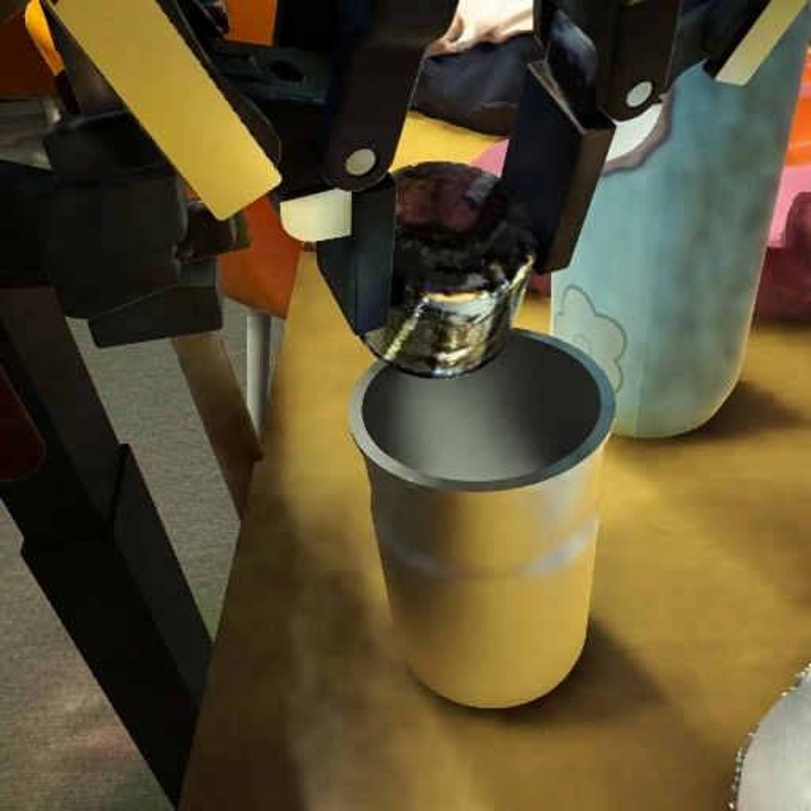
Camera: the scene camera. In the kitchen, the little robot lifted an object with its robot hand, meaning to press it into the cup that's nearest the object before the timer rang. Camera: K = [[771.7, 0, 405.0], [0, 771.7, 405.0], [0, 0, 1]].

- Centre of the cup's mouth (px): (479, 399)
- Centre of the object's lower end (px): (432, 313)
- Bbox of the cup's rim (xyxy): [363, 334, 600, 482]
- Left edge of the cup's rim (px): (361, 408)
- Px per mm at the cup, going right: 4.6
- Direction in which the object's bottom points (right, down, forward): [-0.07, 0.52, 0.85]
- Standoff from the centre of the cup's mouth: 9 mm
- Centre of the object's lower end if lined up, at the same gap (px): (477, 364)
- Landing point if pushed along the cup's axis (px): (435, 346)

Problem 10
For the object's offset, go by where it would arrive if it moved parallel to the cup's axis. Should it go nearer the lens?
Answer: Yes

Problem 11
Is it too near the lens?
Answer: No

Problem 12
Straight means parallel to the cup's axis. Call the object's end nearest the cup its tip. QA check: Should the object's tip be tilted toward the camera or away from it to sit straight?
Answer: The tip should be tilted 20° toward the camera.

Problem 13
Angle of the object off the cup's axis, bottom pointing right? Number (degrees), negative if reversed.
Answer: -9

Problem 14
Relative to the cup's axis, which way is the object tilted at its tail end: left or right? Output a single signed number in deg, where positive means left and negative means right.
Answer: -9
